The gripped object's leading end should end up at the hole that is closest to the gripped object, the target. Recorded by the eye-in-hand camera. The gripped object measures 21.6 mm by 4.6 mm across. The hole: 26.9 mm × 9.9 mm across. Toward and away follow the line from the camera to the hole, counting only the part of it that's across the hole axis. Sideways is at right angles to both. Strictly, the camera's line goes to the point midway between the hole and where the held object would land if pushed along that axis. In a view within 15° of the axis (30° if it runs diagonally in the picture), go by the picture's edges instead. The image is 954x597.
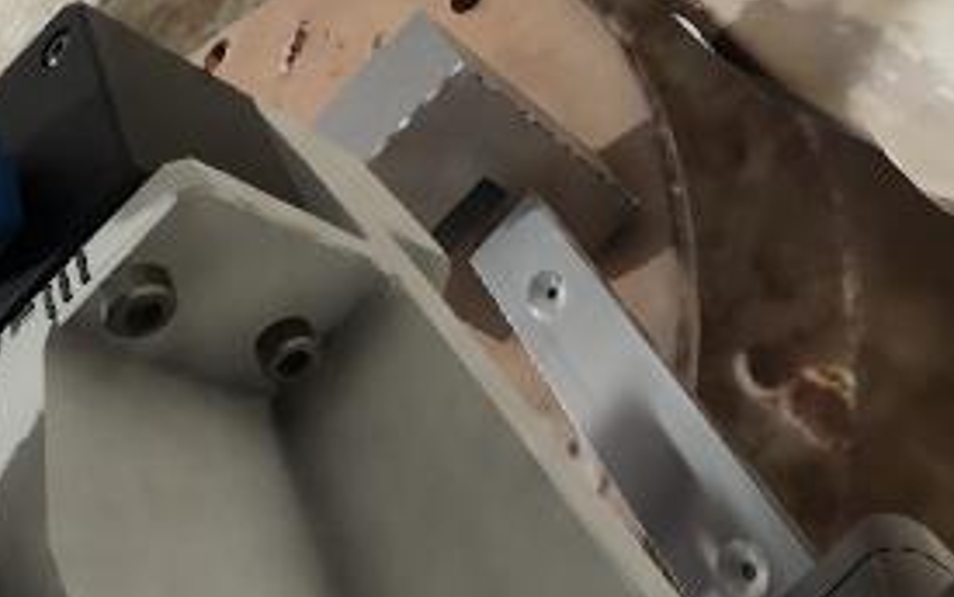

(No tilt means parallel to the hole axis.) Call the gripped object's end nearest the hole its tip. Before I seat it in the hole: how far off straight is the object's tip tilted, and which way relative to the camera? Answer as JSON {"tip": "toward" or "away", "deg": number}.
{"tip": "toward", "deg": 3}
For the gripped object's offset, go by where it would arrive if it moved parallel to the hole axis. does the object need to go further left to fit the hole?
yes
